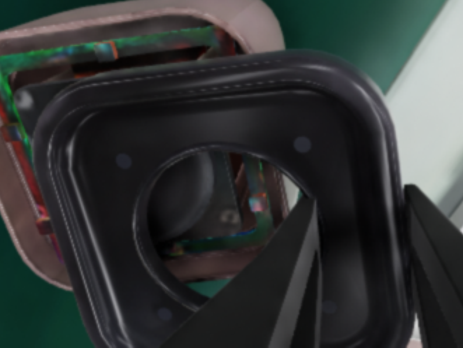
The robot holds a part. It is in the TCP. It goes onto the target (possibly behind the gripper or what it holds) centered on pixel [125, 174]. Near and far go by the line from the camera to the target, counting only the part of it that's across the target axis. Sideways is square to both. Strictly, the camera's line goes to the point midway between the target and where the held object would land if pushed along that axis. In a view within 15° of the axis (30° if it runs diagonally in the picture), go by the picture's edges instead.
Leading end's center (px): (234, 225)
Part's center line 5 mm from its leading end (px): (228, 236)
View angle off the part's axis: 37.1°
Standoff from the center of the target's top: 6.4 mm
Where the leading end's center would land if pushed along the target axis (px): (239, 210)
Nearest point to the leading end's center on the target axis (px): (113, 187)
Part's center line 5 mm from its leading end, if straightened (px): (229, 237)
